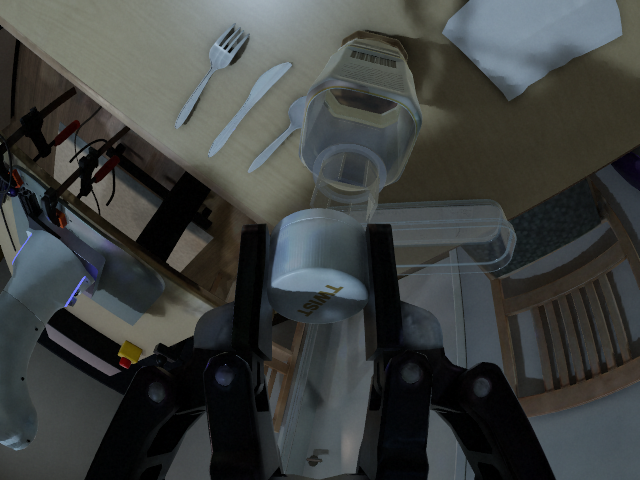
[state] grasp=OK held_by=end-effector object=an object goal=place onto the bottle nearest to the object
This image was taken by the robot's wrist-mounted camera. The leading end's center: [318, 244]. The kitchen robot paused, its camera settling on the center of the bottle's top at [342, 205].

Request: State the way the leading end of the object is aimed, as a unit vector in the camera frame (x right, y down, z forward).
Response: [0.01, -0.73, 0.68]

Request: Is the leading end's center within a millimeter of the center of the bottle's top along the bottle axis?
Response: no

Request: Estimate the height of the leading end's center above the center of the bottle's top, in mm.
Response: 24.9

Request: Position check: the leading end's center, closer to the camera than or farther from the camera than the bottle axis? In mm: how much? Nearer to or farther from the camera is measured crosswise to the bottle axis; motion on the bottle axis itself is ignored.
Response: 2.7 mm closer

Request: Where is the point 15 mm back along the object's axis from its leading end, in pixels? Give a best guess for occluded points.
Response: [317, 282]

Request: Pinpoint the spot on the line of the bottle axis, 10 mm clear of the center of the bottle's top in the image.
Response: [339, 222]

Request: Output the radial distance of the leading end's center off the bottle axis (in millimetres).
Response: 6.1
